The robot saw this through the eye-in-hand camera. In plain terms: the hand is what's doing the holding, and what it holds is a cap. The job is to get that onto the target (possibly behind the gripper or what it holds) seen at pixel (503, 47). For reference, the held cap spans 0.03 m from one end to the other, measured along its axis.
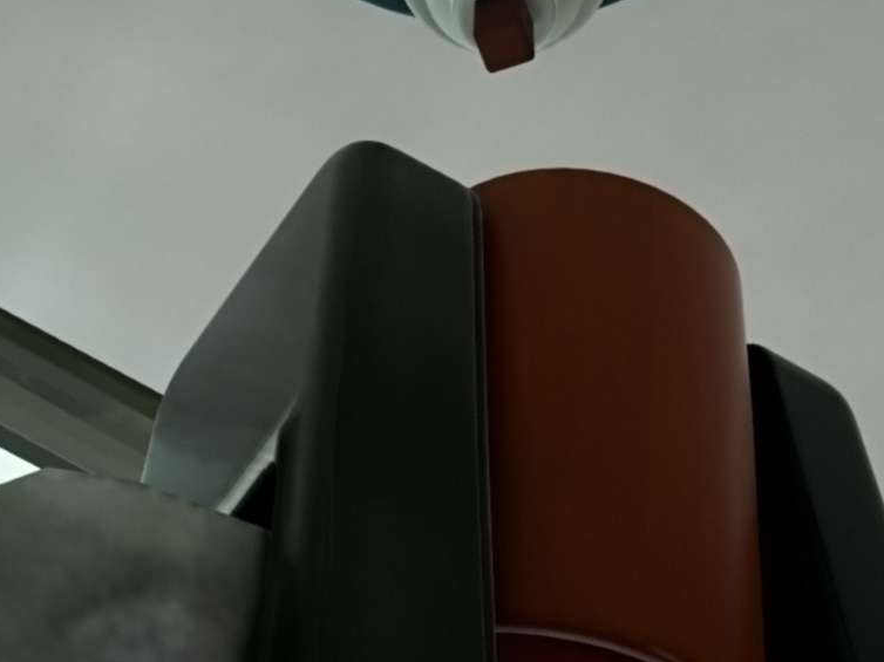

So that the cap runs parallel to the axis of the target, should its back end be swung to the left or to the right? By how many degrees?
right, 7°
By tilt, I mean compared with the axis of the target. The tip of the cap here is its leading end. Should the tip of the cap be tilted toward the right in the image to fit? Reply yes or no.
no
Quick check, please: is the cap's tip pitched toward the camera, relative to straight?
Yes
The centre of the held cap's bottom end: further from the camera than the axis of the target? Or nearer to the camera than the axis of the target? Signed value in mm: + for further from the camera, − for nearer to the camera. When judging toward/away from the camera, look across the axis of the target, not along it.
2
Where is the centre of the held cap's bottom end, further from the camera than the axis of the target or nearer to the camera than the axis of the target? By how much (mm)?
further, 2 mm
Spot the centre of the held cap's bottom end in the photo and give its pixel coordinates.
[573, 284]
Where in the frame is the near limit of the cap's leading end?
[565, 163]
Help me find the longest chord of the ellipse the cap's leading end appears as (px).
336 px
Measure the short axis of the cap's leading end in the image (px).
224 px
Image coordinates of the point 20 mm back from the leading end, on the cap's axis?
[542, 619]
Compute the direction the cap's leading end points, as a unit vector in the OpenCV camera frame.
[0.12, -0.65, 0.75]
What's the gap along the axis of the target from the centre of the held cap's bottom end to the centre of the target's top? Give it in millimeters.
27 mm
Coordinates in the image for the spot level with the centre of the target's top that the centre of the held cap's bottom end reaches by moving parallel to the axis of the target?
[557, 74]
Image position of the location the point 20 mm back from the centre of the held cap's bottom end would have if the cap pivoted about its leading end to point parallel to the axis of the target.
[593, 545]
